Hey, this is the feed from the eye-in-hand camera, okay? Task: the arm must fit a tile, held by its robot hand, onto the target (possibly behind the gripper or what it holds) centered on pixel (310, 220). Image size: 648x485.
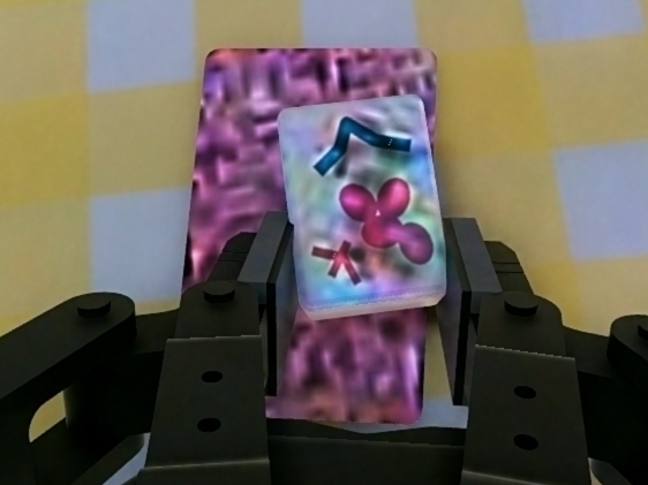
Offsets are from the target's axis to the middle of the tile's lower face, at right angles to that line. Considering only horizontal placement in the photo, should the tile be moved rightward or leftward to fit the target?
It should be moved leftward.
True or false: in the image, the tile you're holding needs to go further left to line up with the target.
True
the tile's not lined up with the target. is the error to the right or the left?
to the right
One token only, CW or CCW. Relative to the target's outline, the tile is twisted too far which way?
CCW
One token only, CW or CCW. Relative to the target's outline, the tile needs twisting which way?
CW
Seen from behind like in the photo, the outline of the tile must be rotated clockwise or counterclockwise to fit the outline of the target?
clockwise
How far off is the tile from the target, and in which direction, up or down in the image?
0.7 mm down
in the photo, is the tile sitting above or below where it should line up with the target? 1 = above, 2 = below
2
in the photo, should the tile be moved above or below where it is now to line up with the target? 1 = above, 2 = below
1
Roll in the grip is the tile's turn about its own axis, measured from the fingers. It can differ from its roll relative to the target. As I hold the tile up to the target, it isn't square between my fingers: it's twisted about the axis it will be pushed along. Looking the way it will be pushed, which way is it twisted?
Counterclockwise
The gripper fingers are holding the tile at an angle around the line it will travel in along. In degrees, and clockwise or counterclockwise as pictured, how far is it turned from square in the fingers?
8.9 degrees, counterclockwise
